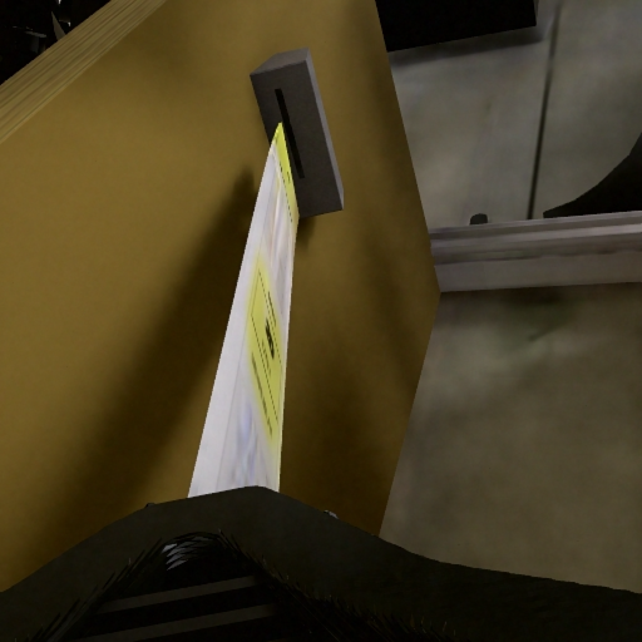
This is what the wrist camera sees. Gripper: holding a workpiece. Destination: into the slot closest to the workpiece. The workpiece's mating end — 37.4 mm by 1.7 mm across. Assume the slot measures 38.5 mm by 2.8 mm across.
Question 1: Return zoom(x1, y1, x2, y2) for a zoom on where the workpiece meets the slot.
zoom(110, 0, 490, 380)
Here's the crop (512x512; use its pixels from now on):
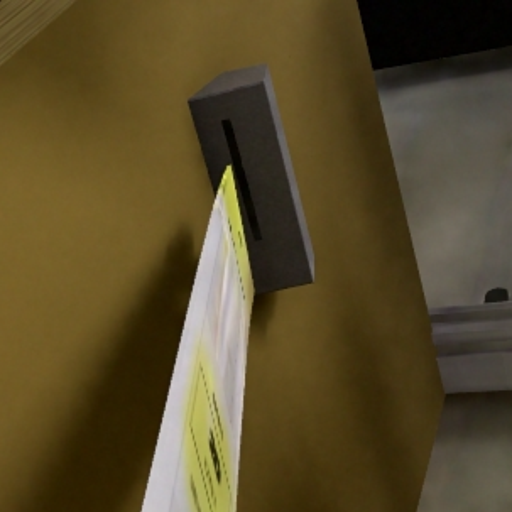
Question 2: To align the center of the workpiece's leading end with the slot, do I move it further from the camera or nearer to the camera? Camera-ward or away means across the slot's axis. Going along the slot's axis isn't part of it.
Nearer
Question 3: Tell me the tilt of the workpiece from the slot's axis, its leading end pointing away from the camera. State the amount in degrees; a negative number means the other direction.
7
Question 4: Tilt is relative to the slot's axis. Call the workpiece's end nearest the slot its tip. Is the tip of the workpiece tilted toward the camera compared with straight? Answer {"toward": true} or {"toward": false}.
{"toward": false}
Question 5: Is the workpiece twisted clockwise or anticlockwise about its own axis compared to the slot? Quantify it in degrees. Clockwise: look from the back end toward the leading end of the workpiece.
4 deg clockwise
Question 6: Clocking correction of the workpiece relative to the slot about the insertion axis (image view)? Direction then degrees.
CCW 4 deg
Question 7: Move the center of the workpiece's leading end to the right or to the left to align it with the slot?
Left
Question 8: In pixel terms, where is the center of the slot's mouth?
(242, 181)
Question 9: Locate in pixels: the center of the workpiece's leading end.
(241, 230)
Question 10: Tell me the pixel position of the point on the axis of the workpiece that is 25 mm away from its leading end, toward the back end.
(238, 253)
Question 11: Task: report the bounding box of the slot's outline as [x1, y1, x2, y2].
[221, 118, 262, 241]
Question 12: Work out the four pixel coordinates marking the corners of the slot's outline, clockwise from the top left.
(221, 120), (230, 118), (262, 239), (254, 241)
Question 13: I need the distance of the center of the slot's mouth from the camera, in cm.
31.5 cm
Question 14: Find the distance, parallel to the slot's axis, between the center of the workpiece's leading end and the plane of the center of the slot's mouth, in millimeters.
21 mm
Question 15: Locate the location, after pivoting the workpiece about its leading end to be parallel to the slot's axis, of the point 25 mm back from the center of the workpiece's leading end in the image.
(235, 263)
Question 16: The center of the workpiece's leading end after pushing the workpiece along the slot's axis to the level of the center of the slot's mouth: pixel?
(245, 205)
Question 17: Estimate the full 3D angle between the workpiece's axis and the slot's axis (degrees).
7
